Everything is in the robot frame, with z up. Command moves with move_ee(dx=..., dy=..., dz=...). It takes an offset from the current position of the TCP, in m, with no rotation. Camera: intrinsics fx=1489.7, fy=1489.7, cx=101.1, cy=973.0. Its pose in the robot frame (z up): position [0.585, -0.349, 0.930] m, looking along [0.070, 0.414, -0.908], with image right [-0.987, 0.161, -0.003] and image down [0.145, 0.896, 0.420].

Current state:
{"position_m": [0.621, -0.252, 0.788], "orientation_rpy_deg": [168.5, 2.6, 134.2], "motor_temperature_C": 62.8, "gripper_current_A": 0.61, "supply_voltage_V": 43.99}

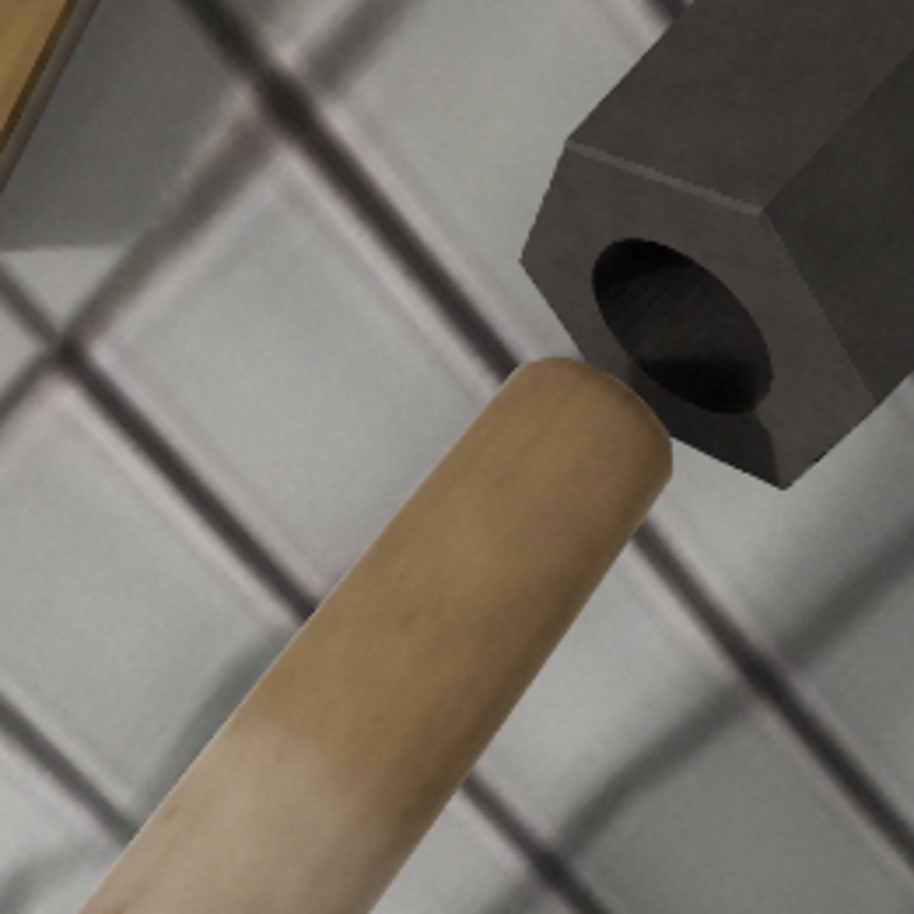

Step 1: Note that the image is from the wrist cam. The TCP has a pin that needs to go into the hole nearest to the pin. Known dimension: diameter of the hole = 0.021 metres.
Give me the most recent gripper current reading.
0.61 A
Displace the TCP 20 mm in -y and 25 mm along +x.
move_ee(dx=0.025, dy=-0.020, dz=0.000)
